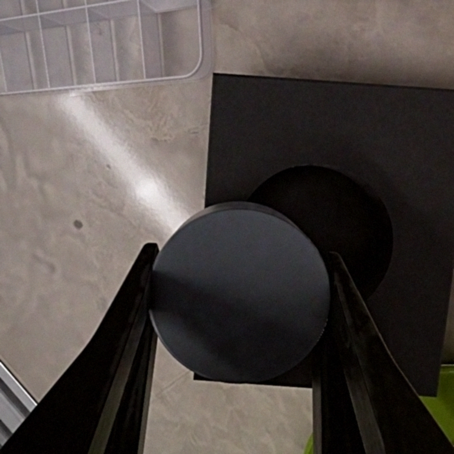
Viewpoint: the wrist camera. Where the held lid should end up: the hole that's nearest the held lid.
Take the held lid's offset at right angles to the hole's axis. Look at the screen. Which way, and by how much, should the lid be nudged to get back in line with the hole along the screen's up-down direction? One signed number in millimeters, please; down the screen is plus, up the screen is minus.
-9 mm
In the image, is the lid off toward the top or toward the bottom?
Bottom
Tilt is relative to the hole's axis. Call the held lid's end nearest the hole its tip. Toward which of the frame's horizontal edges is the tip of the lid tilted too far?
Toward the top edge
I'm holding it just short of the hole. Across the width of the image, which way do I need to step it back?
To the right.
